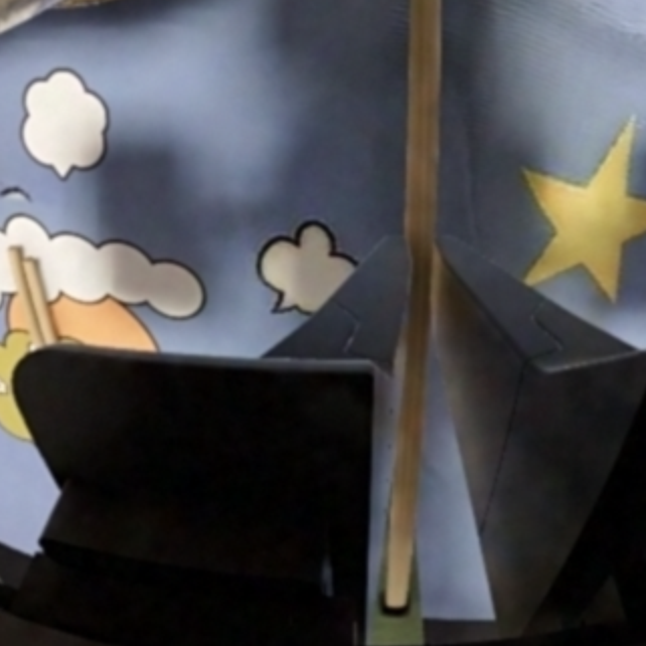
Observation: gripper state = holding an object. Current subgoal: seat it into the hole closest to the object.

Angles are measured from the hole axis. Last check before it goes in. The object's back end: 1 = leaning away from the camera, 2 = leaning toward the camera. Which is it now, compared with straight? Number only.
1
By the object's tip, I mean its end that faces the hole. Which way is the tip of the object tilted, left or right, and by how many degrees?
Right, 7 degrees
